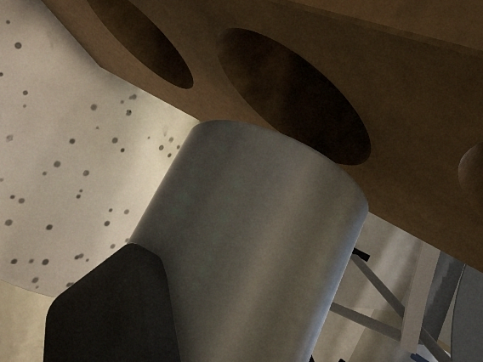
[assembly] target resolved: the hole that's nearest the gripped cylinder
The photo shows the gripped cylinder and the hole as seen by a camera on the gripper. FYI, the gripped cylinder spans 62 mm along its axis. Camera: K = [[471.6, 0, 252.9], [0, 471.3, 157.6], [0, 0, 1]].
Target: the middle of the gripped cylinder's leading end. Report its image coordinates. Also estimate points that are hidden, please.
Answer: (278, 172)

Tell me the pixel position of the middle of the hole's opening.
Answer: (289, 102)

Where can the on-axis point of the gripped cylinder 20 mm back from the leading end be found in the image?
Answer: (240, 254)

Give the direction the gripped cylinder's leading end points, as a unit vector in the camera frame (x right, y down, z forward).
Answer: [0.41, -0.85, 0.34]

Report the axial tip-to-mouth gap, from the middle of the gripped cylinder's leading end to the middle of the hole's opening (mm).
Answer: 14.9

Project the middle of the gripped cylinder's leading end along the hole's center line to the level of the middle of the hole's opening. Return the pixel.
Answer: (317, 123)

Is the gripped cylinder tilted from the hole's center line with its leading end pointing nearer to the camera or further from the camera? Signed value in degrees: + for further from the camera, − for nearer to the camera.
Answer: 6

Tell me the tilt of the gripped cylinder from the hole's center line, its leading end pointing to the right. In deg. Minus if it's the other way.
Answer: -13

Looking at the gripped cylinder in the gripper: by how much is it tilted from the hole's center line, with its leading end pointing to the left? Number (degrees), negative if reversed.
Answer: 13
